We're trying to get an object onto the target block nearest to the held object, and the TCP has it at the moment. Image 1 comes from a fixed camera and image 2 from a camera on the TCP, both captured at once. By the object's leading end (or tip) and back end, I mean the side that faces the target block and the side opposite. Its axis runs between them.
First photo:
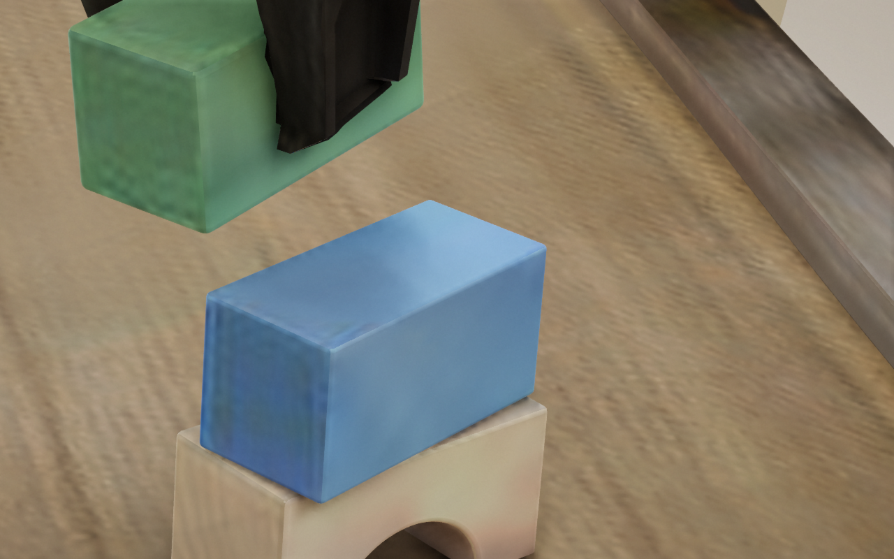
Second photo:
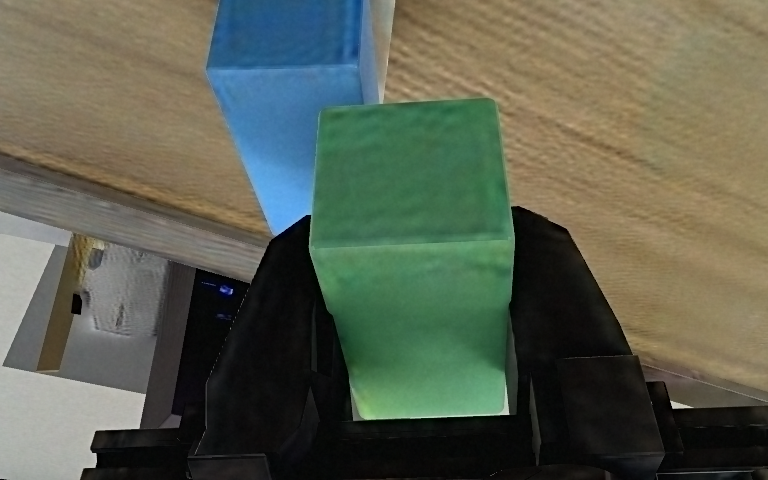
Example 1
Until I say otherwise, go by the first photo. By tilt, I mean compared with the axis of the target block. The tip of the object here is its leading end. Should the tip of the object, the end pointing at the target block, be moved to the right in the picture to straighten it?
No
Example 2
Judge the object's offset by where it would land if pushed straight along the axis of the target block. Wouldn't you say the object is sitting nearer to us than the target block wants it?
No
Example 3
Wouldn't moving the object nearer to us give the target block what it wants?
Yes
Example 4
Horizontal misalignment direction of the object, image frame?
left
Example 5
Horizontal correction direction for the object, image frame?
right
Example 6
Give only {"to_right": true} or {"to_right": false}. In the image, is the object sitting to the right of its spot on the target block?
{"to_right": false}
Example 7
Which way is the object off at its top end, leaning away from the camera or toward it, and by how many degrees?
Toward the camera, 4°
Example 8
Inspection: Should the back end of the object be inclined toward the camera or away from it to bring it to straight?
The back end should be inclined 4° away from the camera.
